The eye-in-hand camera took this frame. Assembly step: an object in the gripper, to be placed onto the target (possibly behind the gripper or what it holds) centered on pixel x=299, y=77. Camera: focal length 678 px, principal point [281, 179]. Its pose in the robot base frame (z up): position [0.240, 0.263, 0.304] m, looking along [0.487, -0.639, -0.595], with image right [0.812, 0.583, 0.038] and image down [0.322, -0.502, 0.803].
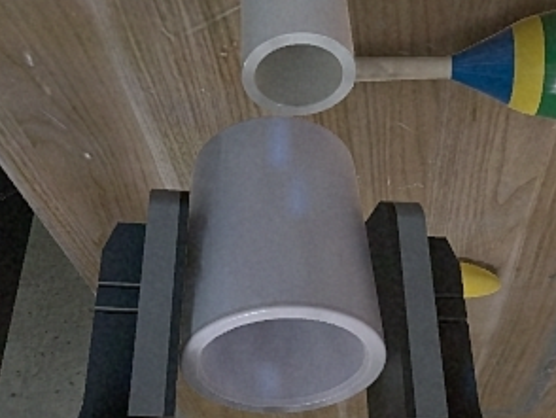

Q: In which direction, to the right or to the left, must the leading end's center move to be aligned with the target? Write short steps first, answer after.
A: Leading end at [273, 176], target at [299, 77]
Gap along the axis ≈ 28.0 mm
Pushed straight on, it lands at [269, 80]
Its miss has a component of 29.5 px to the left
Scale that way ≈ 4.29 px/mm
Offset = 29.5 / 4.29 = 6.9 mm
=> Right
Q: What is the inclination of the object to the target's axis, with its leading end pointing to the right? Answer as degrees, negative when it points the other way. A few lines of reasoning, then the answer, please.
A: Leading end at [273, 176]
30 mm back along its center line: [279, 296]
If it were straight, that would be at [278, 308]
The difference has a component of 2.3 px to the right
At about 5.55 px/mm, that's 2.3 / 5.55 = 0.4 mm
Its tail end leans asin(0.4 / 30) = 1° that way, so its leading end points to the left
=> -1
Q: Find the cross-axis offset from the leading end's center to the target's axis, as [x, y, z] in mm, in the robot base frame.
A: [5.1, 4.6, 0.0]
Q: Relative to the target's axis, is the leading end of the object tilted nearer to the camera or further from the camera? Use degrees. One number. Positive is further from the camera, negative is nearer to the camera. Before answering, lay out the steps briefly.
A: Leading end at [273, 176]
30 mm back along its center line: [279, 296]
If it were straight, that would be at [278, 308]
The difference has a component of 10.3 px nearer to the camera
At about 2.5 px/mm, that's 10.3 / 2.5 = 4.1 mm
Its tail end leans asin(4.1 / 30) = 8° that way, so its leading end points further from the camera
=> 8
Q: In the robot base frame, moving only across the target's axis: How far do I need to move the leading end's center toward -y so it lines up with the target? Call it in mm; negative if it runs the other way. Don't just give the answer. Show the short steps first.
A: Move to the right ≈ 6.9 mm, along [0.79, 0.62, 0.00]
Move further from the camera ≈ -0.4 mm, along [0.62, -0.79, 0.00]
y: 6.9 × 0.62 + -0.4 × -0.79 = 4.6 mm
=> -4.6
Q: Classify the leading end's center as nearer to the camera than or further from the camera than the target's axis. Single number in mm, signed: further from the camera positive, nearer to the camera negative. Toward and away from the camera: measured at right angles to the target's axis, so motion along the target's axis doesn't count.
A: 0.4
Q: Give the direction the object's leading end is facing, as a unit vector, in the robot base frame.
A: [0.07, -0.12, -0.99]
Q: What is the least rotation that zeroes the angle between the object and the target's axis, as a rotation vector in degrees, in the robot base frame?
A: [7, 4, 0]
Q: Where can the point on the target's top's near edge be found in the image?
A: [297, 33]
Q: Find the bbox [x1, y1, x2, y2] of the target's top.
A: [242, 34, 356, 115]
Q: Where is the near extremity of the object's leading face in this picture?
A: [268, 114]
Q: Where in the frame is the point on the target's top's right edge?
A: [357, 74]
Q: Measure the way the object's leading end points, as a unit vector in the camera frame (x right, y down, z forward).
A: [-0.05, -0.71, 0.70]
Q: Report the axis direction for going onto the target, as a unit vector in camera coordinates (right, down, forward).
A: [-0.04, -0.80, 0.60]
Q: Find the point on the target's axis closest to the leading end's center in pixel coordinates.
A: [306, 173]
